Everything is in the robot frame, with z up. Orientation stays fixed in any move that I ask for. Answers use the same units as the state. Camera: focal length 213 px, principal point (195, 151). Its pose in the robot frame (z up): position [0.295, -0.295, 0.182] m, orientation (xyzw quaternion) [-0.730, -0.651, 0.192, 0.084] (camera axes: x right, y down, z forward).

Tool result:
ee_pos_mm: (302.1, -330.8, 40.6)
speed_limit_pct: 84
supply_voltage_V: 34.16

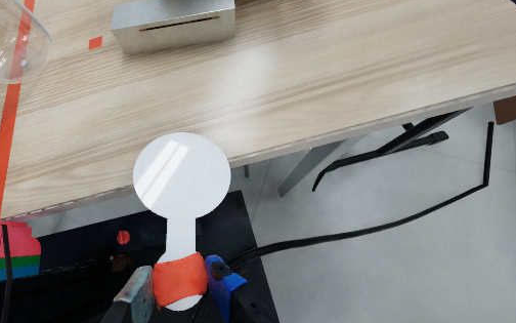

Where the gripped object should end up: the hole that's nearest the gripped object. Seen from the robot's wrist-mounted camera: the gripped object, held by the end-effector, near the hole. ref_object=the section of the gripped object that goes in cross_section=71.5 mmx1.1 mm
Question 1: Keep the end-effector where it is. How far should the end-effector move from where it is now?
(0.0, 0.0, 0.0)

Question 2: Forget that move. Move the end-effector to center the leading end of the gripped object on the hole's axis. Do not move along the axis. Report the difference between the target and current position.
(-0.6, -7.9, 0.0)
